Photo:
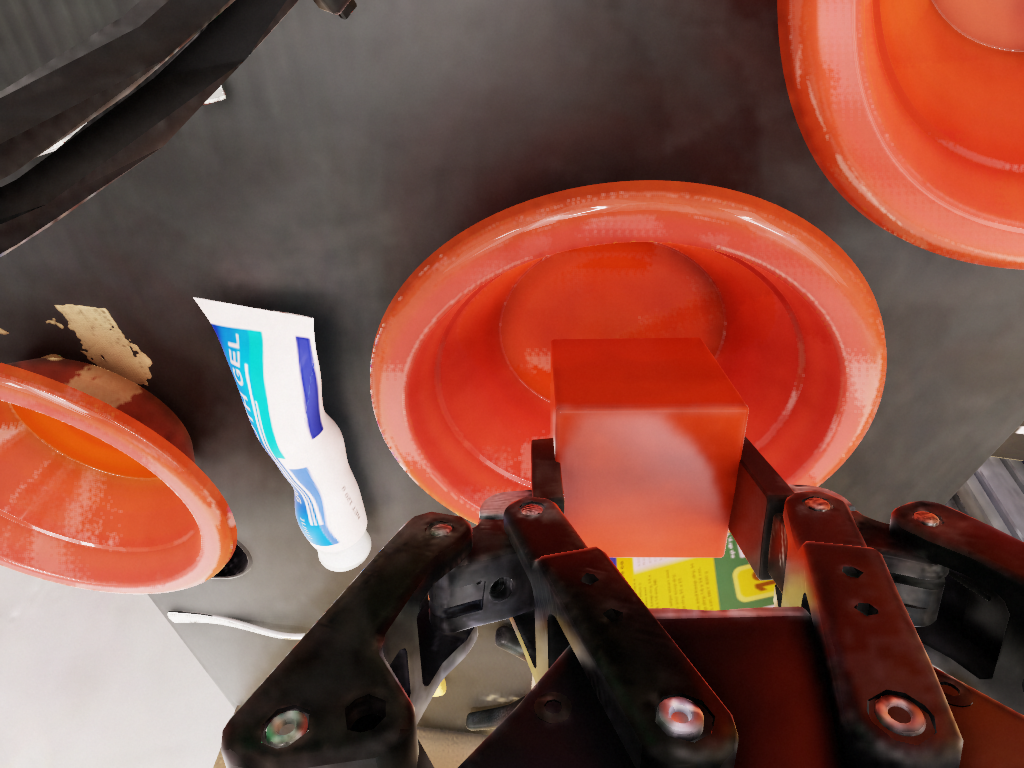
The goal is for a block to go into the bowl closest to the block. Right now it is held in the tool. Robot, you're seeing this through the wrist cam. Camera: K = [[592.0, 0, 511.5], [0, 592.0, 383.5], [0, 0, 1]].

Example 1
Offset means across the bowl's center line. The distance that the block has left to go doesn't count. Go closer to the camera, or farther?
Farther.
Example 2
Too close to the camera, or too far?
Too close.
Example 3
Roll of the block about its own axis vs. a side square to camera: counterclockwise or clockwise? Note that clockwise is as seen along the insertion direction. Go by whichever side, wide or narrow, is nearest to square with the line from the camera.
clockwise
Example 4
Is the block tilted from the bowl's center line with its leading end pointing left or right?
left
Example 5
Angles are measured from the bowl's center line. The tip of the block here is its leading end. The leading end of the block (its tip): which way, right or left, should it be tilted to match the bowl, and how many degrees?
Right, 5°
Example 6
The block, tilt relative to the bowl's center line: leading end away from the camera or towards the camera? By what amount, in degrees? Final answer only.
away, 16°
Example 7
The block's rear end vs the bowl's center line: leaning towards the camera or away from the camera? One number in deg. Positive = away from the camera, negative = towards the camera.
-16
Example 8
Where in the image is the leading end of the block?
[621, 404]
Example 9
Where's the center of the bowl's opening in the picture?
[614, 425]
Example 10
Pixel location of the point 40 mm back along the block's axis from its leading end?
[641, 475]
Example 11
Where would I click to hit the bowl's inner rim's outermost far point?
[622, 541]
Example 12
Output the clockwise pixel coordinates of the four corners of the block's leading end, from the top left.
[550, 337], [701, 336], [685, 464], [550, 464]
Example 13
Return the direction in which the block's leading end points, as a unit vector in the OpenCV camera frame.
[0.03, -0.44, 0.90]
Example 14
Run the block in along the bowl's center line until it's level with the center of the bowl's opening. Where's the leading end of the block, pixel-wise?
[620, 385]
